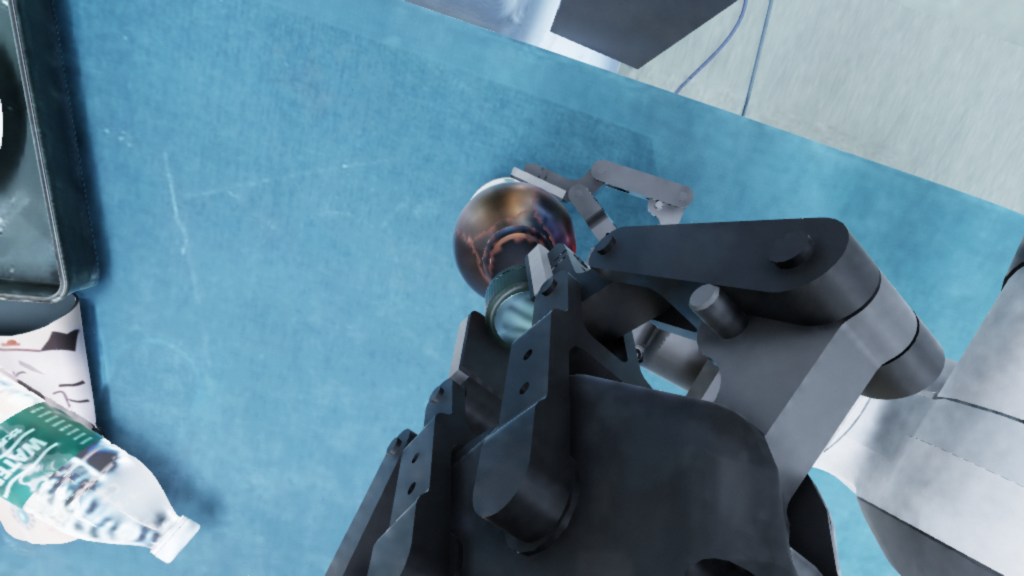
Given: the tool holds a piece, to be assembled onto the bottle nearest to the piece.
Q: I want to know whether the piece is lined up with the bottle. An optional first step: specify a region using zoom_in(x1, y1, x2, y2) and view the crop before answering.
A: zoom_in(450, 180, 620, 350)
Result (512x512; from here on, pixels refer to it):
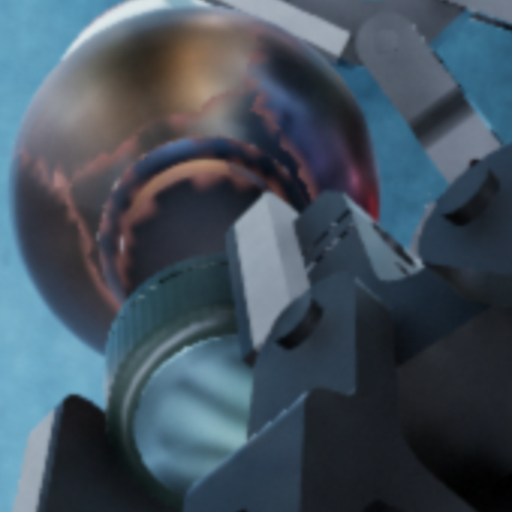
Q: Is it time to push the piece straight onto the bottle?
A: No. Tilt the piece's back end 2.8° left and 13.8° up in the image, pivoting on its leading end. Shift the piece 7 mm up in the image. Then slide it straight on.
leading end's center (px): [219, 354]
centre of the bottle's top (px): [211, 264]
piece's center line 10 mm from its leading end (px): [228, 396]
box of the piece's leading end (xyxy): [105, 251, 332, 449]
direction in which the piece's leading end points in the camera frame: [-0.09, -0.48, 0.87]
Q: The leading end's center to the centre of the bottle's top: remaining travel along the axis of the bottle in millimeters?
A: Can't tell exactly when looking along the axis: roughly 9 to 28 mm. A side view would settle it.
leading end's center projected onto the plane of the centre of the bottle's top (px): [210, 314]
